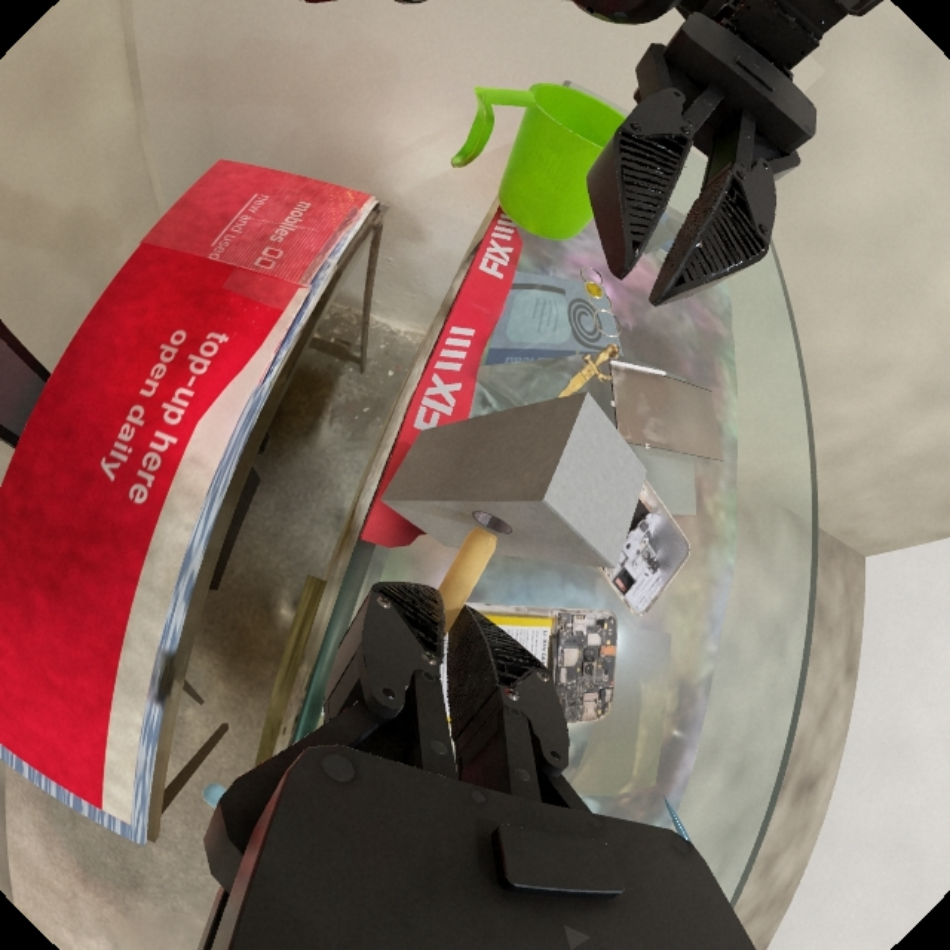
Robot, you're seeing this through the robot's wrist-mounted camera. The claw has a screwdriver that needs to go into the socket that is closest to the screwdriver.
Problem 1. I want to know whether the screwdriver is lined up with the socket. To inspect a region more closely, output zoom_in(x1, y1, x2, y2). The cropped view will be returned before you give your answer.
zoom_in(400, 450, 560, 610)
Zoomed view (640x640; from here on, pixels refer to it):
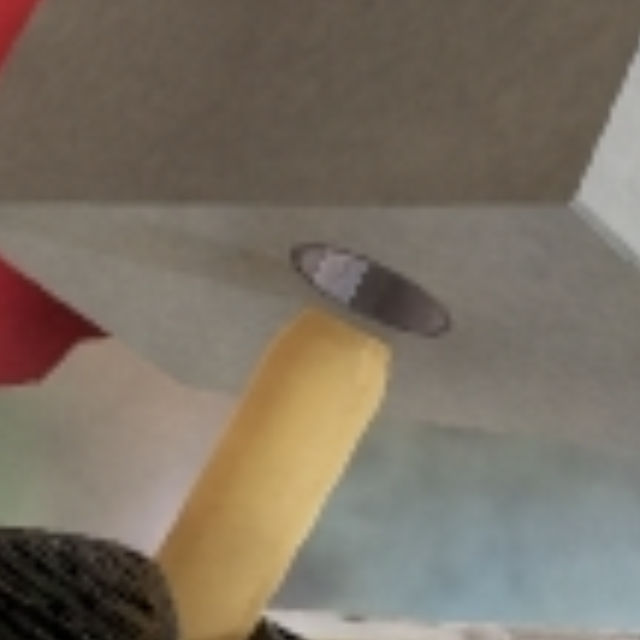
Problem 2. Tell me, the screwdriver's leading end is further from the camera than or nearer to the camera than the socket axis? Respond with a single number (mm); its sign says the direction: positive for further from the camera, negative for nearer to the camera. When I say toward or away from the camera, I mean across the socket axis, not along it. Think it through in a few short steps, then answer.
Leading end at (349, 327), socket at (370, 291)
Gap along the axis ≈ 3.8 mm
Pushed straight in, it lands at (364, 297)
Its miss has a component of 8.5 px further from the camera
Scale that way ≈ 2.87 px/mm
Offset = 8.5 / 2.87 = 3.0 mm
Final answer: 3.0
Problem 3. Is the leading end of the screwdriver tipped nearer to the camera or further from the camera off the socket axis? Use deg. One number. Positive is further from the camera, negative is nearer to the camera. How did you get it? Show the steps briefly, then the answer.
If it were straight, the screwdriver would be seen about 73° from end-on
It's seen about 87° from end-on
Its back end leans 87 - 73 = 14° further from the camera, so its leading end points nearer to the camera
Final answer: -14
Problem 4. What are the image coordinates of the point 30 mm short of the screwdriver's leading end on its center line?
(215, 573)
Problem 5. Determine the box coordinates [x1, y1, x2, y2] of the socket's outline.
[300, 249, 442, 330]
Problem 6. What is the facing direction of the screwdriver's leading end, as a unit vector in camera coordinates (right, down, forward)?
[0.48, -0.87, 0.15]
